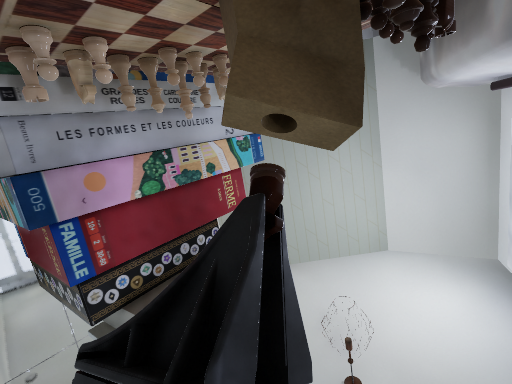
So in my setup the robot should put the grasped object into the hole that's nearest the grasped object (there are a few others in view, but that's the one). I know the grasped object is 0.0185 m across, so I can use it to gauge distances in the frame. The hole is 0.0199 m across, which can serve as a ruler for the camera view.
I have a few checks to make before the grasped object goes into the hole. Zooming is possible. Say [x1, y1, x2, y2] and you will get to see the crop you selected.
[220, 80, 360, 220]
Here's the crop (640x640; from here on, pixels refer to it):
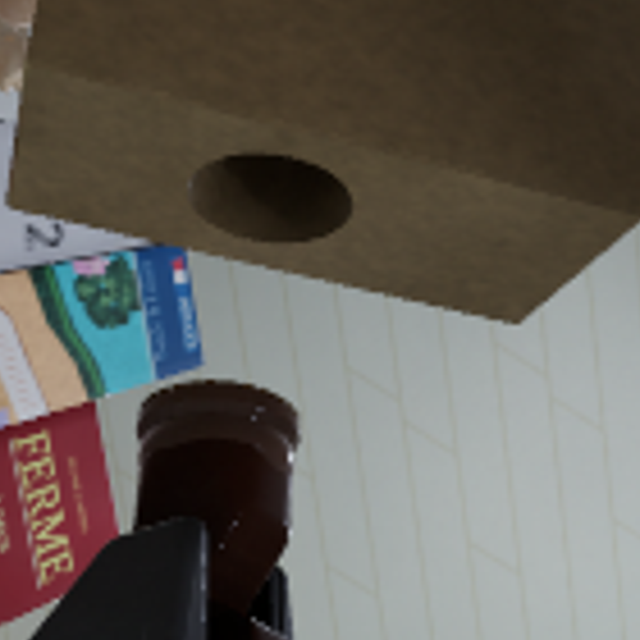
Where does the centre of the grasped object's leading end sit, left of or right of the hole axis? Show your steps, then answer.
Leading end at (218, 420), hole at (269, 201)
Gap along the axis ≈ 28.4 mm
Pushed straight in, it lands at (250, 199)
Its miss has a component of 18.4 px left
Scale that way ≈ 8.38 px/mm
Offset = 18.4 / 8.38 = 2.2 mm
So: left
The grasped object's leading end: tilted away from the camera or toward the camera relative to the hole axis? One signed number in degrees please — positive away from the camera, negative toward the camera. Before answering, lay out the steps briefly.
If it were straight, the grasped object would be seen about 69° from end-on
It's seen about 62° from end-on
Its back end leans 69 - 62 = 7° toward the camera, so its leading end points away from the camera
So: +7
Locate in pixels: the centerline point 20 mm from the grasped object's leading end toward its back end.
(208, 586)
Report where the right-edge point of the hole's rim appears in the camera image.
(352, 211)
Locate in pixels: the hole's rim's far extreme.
(262, 241)
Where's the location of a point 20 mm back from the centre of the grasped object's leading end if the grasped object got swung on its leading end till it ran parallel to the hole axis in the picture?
(194, 591)
